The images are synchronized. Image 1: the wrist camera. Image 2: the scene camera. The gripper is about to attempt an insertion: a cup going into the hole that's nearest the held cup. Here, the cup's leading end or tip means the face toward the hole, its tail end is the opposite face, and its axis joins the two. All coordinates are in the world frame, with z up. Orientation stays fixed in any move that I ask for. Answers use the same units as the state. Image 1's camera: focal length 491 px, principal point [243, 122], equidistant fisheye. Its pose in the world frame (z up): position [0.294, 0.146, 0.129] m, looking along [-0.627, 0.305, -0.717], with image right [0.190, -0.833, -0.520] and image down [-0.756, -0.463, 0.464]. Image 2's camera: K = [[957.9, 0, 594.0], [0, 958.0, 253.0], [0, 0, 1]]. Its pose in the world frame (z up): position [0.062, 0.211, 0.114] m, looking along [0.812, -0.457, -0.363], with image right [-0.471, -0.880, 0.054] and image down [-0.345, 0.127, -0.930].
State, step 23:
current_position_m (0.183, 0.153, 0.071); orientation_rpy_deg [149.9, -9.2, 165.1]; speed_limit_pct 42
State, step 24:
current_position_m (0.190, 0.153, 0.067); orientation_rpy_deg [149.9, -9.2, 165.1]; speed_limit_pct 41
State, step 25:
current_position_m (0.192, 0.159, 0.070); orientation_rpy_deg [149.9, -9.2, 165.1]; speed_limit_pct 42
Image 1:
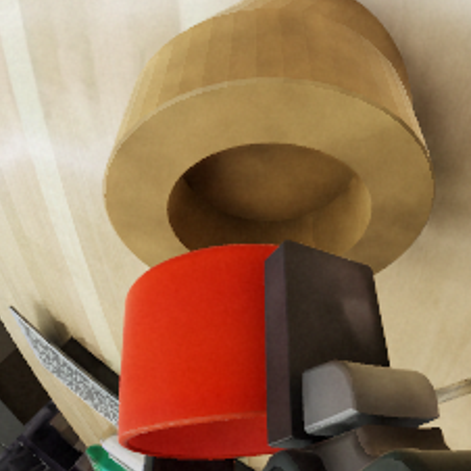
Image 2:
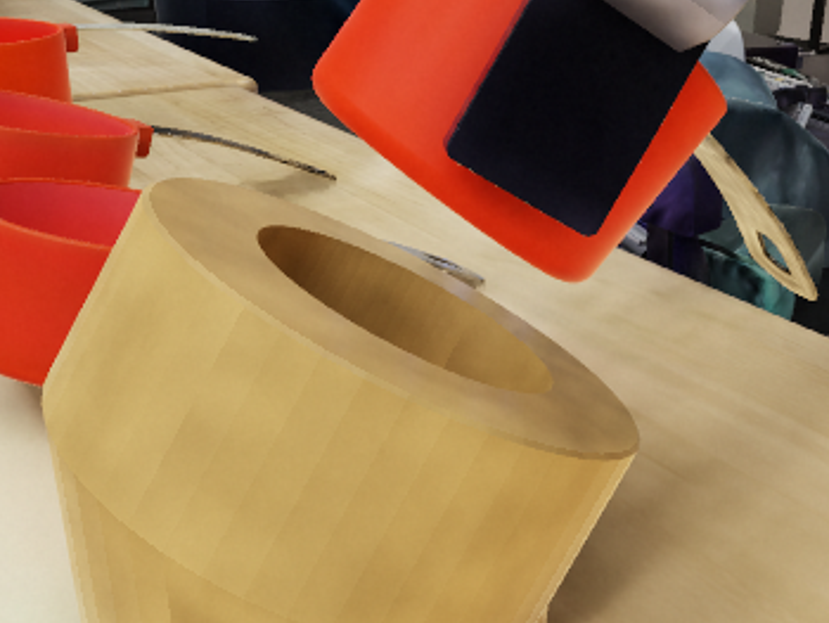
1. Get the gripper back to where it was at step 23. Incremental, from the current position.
(-0.009, -0.006, 0.001)
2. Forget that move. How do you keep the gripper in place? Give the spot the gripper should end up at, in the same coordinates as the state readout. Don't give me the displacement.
(0.192, 0.159, 0.070)
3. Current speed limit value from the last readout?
42%
